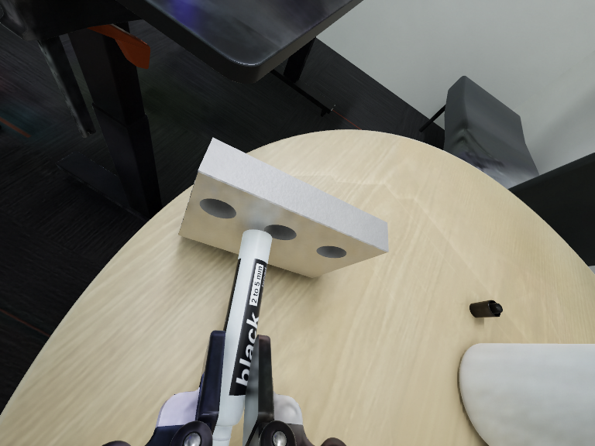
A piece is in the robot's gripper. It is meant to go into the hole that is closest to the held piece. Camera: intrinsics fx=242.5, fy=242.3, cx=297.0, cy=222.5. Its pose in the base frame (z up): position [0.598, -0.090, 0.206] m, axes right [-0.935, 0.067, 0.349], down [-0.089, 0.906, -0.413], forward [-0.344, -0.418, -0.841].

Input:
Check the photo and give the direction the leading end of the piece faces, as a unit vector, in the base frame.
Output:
[-0.17, -0.99, -0.01]

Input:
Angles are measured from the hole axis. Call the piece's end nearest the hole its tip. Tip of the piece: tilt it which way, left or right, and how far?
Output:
3° to the right

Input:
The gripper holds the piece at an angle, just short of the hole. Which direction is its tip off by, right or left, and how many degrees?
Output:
Left, 3 degrees

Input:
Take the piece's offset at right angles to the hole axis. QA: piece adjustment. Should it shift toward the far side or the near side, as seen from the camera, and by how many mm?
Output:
Near side, 3.6 mm

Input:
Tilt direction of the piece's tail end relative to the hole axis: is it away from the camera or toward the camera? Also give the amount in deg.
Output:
0°

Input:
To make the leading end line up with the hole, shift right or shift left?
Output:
right

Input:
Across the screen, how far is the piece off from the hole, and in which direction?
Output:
13.3 mm to the left

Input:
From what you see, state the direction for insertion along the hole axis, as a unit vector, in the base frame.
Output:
[-0.23, -0.97, 0.00]

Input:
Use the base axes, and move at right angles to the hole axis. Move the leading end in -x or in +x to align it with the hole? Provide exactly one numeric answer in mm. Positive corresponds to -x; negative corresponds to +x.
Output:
12.3
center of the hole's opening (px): x=280, y=232
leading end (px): x=257, y=235
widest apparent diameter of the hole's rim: 33 px
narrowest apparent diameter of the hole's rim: 14 px
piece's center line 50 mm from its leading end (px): x=241, y=320
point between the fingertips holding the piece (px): x=237, y=346
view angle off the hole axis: 64°
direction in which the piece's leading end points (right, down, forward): [0.09, -0.88, 0.47]
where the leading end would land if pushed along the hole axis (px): x=259, y=230
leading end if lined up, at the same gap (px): x=279, y=238
